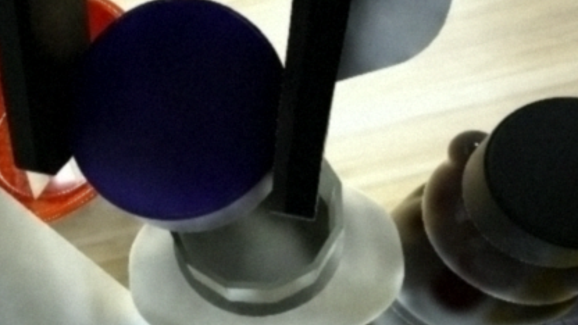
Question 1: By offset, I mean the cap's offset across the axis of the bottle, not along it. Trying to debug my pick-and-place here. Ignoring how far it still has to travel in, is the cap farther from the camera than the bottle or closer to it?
Farther
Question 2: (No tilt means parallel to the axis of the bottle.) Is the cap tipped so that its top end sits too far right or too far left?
left
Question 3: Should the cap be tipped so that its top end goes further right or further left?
right
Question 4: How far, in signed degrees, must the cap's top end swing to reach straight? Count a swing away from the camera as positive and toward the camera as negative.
+11°
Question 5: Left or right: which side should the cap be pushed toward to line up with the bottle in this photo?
right
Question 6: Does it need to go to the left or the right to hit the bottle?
right
